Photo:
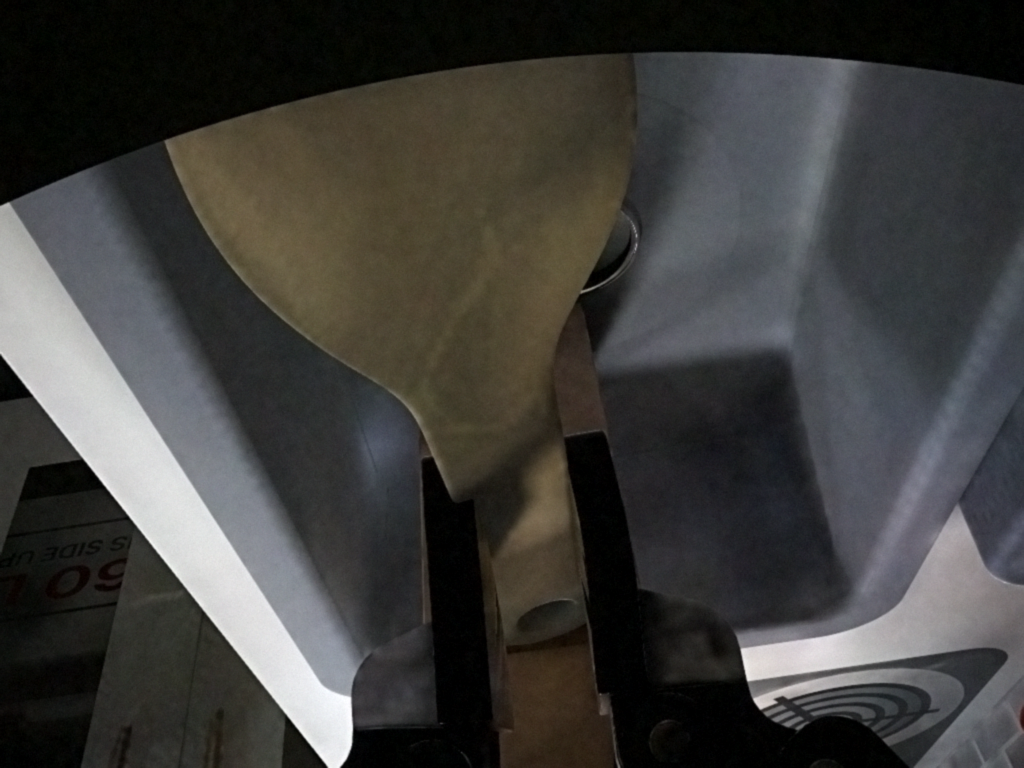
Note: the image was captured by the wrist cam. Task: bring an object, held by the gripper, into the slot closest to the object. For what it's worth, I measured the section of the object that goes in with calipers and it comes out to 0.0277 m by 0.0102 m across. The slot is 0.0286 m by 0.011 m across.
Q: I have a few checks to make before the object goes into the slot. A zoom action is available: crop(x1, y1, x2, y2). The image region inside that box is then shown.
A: crop(250, 190, 820, 760)
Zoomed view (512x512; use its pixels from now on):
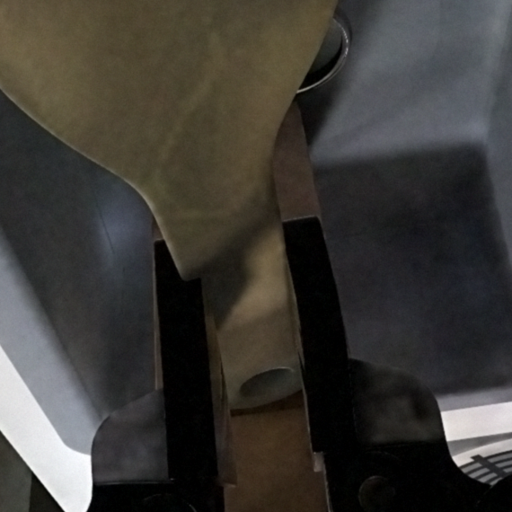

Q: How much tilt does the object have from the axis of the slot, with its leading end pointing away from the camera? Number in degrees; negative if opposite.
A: +6

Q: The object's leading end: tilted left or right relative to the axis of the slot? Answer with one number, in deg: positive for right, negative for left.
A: +3

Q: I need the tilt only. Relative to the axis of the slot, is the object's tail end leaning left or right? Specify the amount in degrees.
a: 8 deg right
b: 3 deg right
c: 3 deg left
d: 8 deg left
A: c

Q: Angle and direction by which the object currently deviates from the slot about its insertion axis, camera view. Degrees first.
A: 10° counterclockwise

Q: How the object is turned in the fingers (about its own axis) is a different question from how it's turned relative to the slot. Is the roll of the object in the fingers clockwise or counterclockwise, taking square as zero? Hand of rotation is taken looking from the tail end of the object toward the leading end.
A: Counterclockwise
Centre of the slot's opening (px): (253, 392)
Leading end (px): (267, 383)
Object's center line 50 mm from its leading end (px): (243, 293)
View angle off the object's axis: 19 deg
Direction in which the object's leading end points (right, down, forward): [0.12, 0.56, 0.82]
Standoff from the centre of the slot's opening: 4 mm
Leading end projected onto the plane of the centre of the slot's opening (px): (268, 390)
